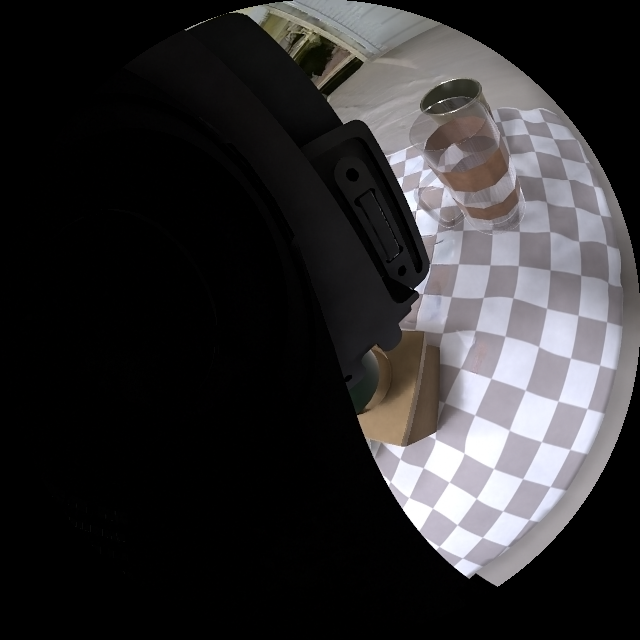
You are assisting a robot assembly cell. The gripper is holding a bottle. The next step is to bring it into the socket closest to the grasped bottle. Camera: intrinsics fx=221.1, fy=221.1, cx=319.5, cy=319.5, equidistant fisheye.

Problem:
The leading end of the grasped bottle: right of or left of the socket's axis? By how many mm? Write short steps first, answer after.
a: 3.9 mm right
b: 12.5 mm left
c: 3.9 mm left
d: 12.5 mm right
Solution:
Leading end at [337, 380], socket at [352, 377]
Gap along the axis ≈ 25.7 mm
Pushed straight in, it lands at [349, 388]
Its miss has a component of 4.1 px left
Scale that way ≈ 1.04 px/mm
Offset = 4.1 / 1.04 = 3.9 mm
So: c

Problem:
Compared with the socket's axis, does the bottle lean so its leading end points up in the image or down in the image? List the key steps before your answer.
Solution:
Leading end at [337, 380]
10 mm back along its center line: [331, 375]
If it were straight, that would be at [332, 376]
The difference has a component of 1.9 px up in the image
At about 1.2 px/mm, that's 1.9 / 1.2 = 1.6 mm
Its rear end leans asin(1.6 / 10) = 9° that way, so its leading end points down in the image
So: down

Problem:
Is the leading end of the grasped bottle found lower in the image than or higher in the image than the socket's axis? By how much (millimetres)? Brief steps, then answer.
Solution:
Leading end at [337, 380], socket at [352, 377]
Gap along the axis ≈ 25.7 mm
Pushed straight in, it lands at [349, 388]
Its miss has a component of 11.0 px down in the image
Scale that way ≈ 1.02 px/mm
Offset = 11.0 / 1.02 = 10.8 mm
So: lower, 10.8 mm

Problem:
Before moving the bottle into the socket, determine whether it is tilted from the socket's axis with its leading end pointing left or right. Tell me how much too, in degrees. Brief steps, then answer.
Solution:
Leading end at [337, 380]
10 mm back along its center line: [331, 375]
If it were straight, that would be at [332, 376]
The difference has a component of 1.3 px left
At about 1.19 px/mm, that's 1.3 / 1.19 = 1.1 mm
Its rear end leans asin(1.1 / 10) = 6° that way, so its leading end points right
So: right, 6 degrees

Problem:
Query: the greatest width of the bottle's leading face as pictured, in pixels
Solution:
88 px

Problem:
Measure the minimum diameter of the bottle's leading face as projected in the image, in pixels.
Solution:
67 px

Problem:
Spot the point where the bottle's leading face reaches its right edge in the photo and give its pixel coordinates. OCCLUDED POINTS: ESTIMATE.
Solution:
[379, 369]

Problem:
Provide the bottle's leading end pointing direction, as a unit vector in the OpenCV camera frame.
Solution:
[0.55, 0.60, 0.57]
